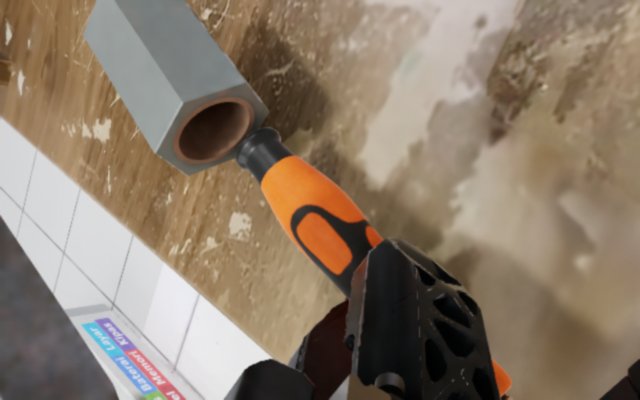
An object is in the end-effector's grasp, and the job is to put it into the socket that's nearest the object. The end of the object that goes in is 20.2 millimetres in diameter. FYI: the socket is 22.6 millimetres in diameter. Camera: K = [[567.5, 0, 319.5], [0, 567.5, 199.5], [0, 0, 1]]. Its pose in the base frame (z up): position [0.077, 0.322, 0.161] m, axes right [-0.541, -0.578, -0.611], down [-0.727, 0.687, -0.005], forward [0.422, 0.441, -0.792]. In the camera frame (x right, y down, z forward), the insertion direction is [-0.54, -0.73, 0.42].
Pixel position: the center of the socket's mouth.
x=215, y=132

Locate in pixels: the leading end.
x=254, y=143

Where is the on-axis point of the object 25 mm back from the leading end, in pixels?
x=303, y=199

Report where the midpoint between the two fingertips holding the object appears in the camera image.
x=382, y=272

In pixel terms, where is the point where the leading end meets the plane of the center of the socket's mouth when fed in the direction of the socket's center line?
x=249, y=137

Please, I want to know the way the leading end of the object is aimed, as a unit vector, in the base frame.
[1.00, 0.07, 0.06]

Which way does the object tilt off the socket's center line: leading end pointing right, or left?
left

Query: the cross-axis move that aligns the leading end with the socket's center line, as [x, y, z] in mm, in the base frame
[0.0, -0.3, 14.2]

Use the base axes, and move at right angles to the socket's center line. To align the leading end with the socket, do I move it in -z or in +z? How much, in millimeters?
14.2 mm +z

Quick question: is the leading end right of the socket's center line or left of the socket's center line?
right

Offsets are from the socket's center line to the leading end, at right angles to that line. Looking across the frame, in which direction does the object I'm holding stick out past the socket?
To the right.

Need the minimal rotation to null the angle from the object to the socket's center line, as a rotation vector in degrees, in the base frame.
[0, 4, -4]

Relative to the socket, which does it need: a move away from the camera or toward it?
toward

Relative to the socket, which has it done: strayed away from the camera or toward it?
away
